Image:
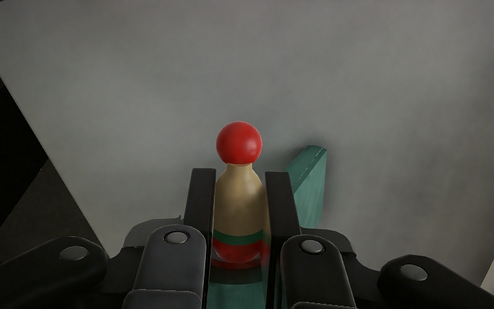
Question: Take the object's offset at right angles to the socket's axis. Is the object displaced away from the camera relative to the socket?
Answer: No
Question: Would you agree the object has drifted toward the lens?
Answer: Yes
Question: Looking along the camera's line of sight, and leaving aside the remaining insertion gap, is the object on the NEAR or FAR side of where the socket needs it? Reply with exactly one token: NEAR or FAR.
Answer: NEAR
